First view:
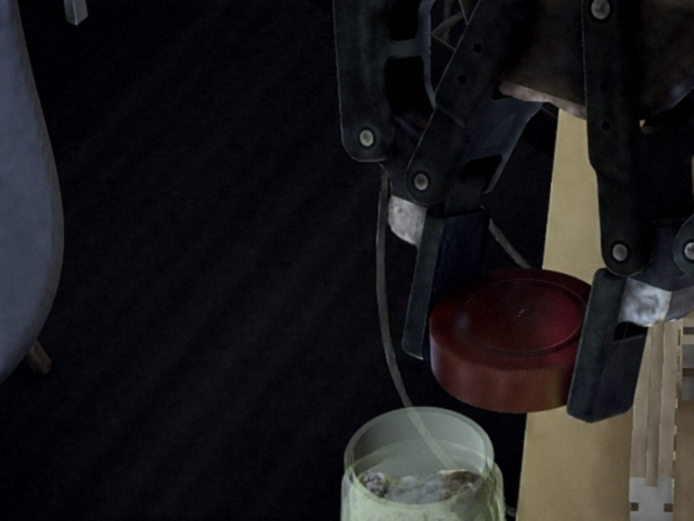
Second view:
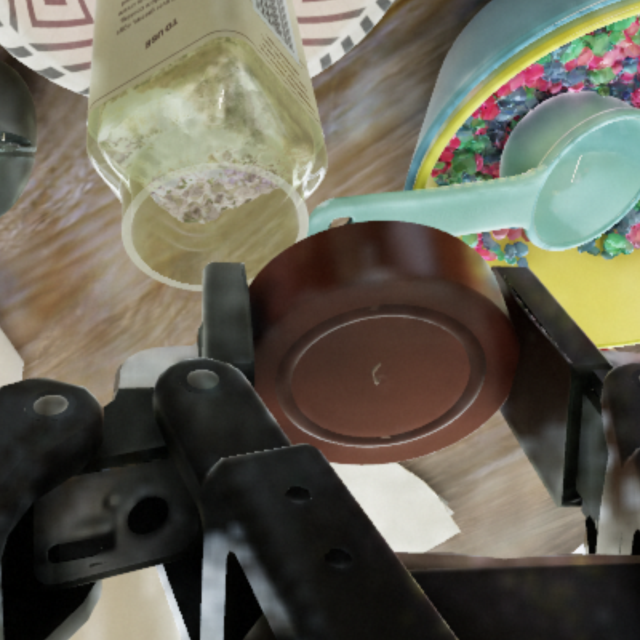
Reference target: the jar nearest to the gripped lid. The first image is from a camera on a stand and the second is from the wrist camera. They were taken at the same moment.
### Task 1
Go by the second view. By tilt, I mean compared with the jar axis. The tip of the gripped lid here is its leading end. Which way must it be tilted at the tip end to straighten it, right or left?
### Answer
left
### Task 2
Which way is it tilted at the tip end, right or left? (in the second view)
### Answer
right
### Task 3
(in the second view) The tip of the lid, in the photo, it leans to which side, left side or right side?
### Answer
right
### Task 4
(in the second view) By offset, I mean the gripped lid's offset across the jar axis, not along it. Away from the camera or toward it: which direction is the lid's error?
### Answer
Toward the camera.
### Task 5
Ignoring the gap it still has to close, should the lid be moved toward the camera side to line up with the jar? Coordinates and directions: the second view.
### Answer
No
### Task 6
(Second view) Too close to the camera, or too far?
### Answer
Too close.
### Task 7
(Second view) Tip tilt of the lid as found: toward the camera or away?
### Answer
As found, the tip is tilted 5.3° away from the camera.
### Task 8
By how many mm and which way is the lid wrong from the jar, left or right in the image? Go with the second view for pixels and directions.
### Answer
25.4 mm right
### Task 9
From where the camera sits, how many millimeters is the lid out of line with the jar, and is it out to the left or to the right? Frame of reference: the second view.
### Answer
25.4 mm, to the right
